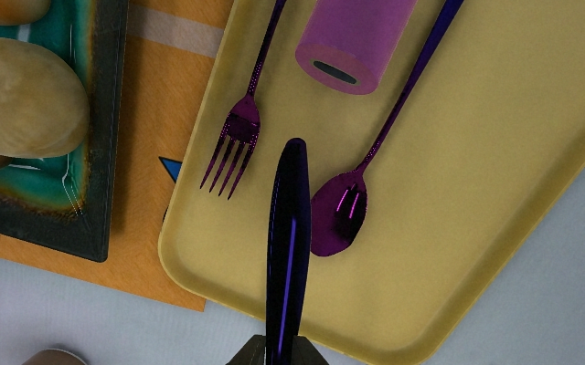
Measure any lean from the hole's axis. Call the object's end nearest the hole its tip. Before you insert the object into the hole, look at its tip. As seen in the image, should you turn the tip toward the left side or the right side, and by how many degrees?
The right side, 20 degrees
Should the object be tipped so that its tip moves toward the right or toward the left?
Its tip should move toward the right.
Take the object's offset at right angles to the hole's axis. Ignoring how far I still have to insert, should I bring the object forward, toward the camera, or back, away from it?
I should bring it back.
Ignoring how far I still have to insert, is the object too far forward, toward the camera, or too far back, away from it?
It's too far forward.
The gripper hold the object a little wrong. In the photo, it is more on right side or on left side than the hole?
Left side
